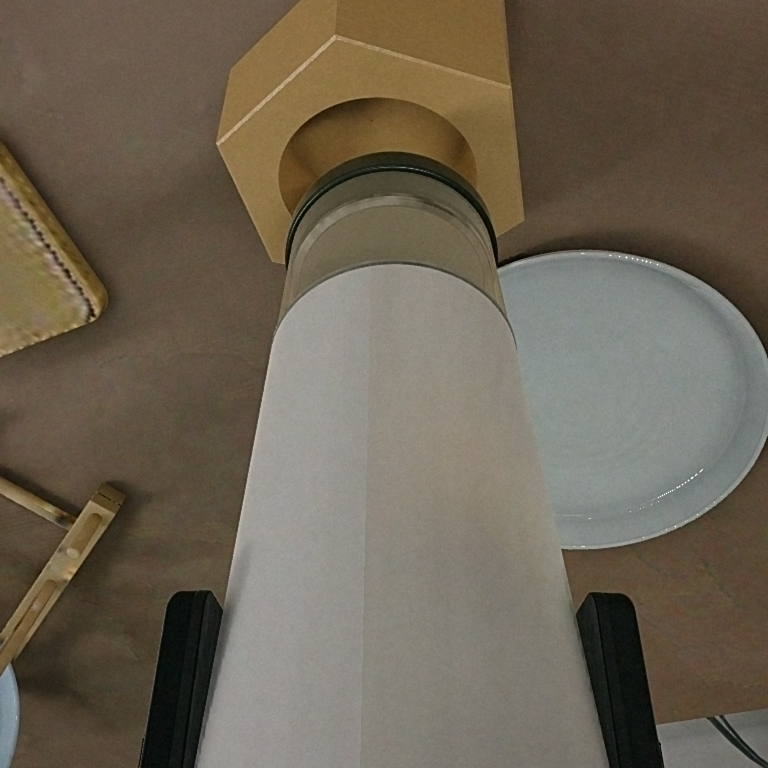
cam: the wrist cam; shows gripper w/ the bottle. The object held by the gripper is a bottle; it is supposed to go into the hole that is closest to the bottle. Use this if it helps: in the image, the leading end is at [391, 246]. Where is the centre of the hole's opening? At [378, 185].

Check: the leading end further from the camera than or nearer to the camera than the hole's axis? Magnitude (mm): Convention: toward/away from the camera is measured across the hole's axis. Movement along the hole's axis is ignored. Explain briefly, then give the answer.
Leading end at [391, 246], hole at [378, 185]
Gap along the axis ≈ 35.9 mm
Pushed straight in, it lands at [390, 172]
Its miss has a component of 12.6 px nearer to the camera
Scale that way ≈ 2.33 px/mm
Offset = 12.6 / 2.33 = 5.4 mm
So: nearer, 5.4 mm
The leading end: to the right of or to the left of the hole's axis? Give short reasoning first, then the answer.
Leading end at [391, 246], hole at [378, 185]
Gap along the axis ≈ 35.9 mm
Pushed straight in, it lands at [390, 172]
Its miss has a component of 12.6 px to the right
Scale that way ≈ 2.91 px/mm
Offset = 12.6 / 2.91 = 4.3 mm
So: right
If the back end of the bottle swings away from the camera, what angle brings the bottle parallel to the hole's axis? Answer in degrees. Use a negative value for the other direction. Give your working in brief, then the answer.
If it were straight, the bottle would be seen about 44° from end-on
It's seen about 29° from end-on
Its back end leans 44 - 29 = 15° nearer to the camera, so its leading end points further from the camera
So: 15
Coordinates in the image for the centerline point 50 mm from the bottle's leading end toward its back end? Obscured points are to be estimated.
[392, 340]
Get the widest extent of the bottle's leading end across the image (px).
202 px
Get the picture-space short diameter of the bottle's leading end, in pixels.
179 px
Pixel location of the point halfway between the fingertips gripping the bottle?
[399, 581]
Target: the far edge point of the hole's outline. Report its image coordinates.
[378, 256]
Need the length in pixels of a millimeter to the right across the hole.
2.9
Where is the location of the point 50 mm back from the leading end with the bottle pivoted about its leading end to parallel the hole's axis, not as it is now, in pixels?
[392, 374]
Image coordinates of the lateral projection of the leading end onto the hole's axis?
[377, 259]
